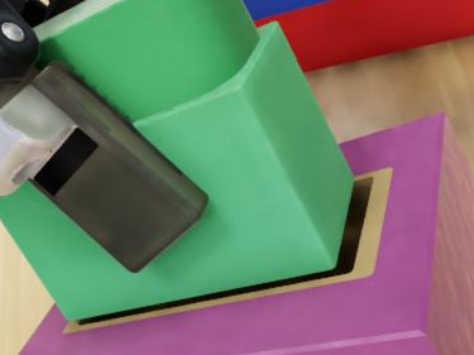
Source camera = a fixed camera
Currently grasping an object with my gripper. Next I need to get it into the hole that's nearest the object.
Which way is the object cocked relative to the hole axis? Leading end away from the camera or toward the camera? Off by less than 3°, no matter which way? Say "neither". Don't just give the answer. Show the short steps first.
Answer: Leading end at [206, 252]
50 mm back along its center line: [90, 52]
If it were straight, that would be at [88, 53]
The difference has a component of 0.6 px toward the camera
At about 0.66 px/mm, that's 0.6 / 0.66 = 0.9 mm
Its tail end leans asin(0.9 / 50) = 1° that way, so its leading end points away from the camera
Answer: neither

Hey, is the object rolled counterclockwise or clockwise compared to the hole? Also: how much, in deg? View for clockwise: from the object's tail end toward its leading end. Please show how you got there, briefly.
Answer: Across its leading end, its midline runs from [94, 278] to [346, 219]
Matched to the hole, that would run from [95, 276] to [346, 221]
So it's rolled about 1° counterclockwise
Answer: Counterclockwise, 1°

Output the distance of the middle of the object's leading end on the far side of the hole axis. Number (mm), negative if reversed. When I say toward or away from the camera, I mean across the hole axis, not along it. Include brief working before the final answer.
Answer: Leading end at [206, 252], hole at [219, 253]
Gap along the axis ≈ 1.1 mm
Pushed straight in, it lands at [208, 256]
Its miss has a component of 3.8 px away from the camera
Scale that way ≈ 2.1 px/mm
Offset = 3.8 / 2.1 = 1.8 mm
Answer: +1.8

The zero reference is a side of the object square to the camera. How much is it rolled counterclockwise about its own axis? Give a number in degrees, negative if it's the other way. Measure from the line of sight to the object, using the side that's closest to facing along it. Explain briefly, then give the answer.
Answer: Across its leading end, its midline runs from [94, 278] to [346, 219]
Square to the camera, that would run from [80, 323] to [333, 179]
So it's rolled about 33° clockwise
Answer: -33
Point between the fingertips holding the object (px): [198, 183]
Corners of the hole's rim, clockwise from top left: [131, 241], [374, 175], [352, 272], [76, 326]
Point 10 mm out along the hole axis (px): [197, 216]
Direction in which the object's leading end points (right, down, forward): [0.49, 0.83, 0.27]
